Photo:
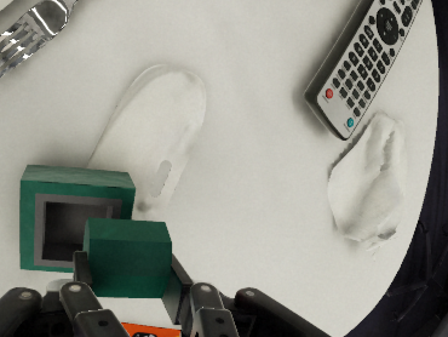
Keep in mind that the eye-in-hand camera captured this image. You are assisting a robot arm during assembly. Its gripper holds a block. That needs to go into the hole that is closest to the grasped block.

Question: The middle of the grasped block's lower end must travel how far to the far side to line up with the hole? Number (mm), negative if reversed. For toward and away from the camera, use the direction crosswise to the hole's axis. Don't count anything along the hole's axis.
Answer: +3.1
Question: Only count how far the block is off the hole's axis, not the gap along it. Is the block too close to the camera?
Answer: Yes.
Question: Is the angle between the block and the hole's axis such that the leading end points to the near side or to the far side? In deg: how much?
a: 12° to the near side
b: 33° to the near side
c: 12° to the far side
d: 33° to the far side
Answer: a
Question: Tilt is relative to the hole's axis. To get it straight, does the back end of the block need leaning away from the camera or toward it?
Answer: Toward the camera
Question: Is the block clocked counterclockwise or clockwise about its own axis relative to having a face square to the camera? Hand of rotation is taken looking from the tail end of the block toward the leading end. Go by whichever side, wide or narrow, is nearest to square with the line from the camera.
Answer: Clockwise
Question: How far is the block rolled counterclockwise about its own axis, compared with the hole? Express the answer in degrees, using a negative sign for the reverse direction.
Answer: 0
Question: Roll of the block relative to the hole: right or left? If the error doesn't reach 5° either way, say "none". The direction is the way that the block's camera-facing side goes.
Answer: none
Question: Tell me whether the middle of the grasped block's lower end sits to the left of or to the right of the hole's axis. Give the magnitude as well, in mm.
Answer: 25.3 mm right
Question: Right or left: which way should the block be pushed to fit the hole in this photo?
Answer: It should be pushed to the left.
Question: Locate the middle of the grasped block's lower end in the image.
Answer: [119, 234]
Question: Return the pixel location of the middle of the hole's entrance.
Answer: [75, 234]
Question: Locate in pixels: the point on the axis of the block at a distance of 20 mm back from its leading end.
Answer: [123, 259]
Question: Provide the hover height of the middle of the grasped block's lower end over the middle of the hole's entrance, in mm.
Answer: 13.5
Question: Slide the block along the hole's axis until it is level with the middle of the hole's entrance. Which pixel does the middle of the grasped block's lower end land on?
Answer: [116, 224]
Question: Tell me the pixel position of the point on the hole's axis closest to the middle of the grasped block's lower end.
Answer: [76, 245]
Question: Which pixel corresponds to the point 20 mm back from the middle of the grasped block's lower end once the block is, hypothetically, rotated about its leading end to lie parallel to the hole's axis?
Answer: [124, 253]
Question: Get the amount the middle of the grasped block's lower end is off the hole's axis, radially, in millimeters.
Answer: 25.5
